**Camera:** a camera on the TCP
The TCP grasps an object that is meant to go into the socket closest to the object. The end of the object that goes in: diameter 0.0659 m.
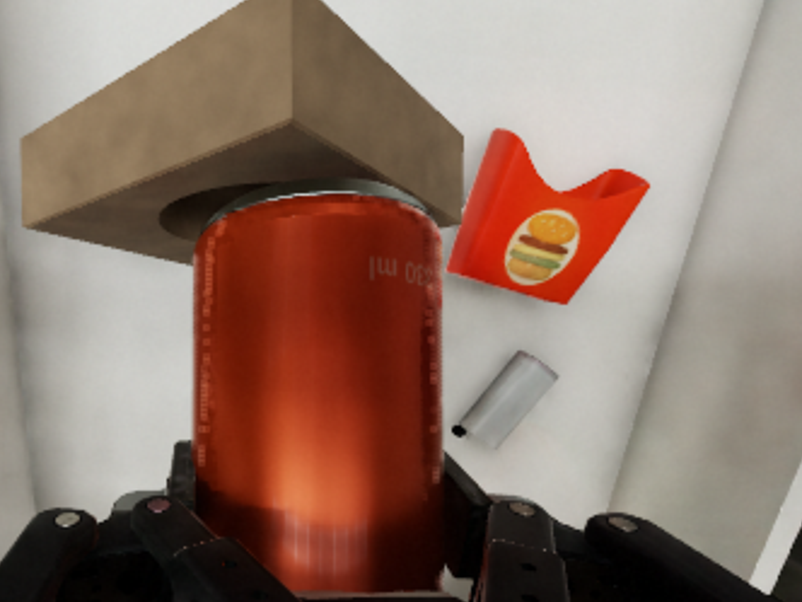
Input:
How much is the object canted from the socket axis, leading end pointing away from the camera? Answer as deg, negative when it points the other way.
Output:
4

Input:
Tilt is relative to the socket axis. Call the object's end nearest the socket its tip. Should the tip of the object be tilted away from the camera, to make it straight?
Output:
No

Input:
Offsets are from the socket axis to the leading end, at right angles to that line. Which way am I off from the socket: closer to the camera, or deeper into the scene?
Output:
Closer to the camera.

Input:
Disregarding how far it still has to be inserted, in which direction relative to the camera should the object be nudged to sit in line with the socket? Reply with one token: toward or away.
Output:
away

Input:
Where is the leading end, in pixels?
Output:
(312, 219)

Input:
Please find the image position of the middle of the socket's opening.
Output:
(261, 220)

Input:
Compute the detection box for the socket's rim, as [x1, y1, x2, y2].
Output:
[158, 182, 367, 247]

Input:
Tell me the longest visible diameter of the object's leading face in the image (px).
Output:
205 px

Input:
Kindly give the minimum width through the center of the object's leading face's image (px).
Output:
77 px

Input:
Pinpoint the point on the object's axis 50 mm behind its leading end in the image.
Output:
(312, 400)

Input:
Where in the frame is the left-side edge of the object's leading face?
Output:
(213, 224)

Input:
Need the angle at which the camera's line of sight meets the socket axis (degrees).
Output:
73 deg

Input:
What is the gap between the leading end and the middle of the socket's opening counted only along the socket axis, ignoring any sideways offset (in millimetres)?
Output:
8 mm

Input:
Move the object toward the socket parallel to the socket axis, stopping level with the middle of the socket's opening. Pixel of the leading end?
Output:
(312, 189)
